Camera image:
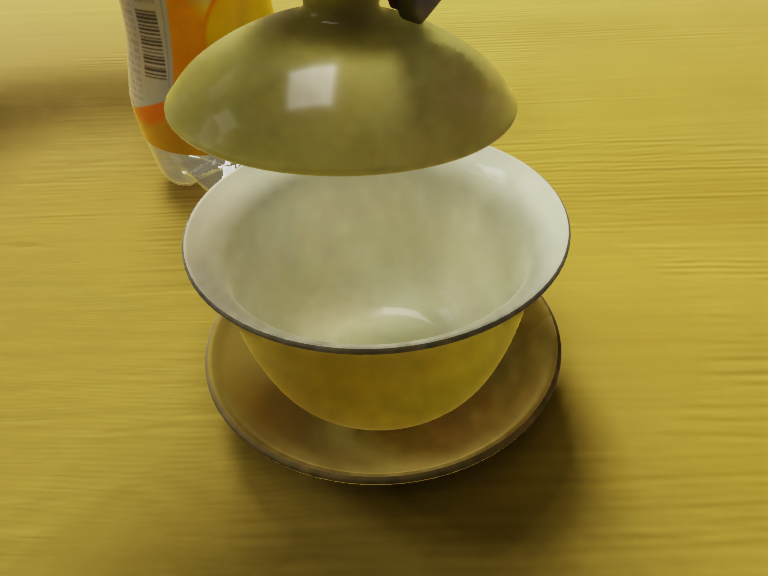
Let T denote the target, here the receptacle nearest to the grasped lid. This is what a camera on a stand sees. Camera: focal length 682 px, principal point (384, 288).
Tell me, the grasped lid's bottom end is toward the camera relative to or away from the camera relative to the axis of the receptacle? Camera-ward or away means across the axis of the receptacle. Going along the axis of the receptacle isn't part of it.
away
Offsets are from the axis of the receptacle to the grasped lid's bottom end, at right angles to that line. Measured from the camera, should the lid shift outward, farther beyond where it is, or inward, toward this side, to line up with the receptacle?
Inward
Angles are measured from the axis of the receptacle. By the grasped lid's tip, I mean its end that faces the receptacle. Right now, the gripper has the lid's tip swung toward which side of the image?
Left
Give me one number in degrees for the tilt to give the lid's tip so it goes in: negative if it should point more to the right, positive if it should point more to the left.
-3.5°
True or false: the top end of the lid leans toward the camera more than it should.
False
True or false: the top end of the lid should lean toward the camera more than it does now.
True
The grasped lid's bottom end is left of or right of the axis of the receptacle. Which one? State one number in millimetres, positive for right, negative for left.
-5.5
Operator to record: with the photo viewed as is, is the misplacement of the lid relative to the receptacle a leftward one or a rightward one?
Leftward
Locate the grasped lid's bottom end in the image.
(343, 100)
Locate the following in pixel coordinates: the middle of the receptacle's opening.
(375, 216)
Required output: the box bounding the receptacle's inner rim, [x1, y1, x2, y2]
[192, 131, 562, 344]
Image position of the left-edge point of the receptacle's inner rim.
(191, 228)
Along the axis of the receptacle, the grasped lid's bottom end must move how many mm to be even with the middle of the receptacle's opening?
27.2 mm
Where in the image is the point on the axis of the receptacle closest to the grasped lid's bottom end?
(369, 108)
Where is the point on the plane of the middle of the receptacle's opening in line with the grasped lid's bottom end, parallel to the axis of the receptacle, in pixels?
(351, 205)
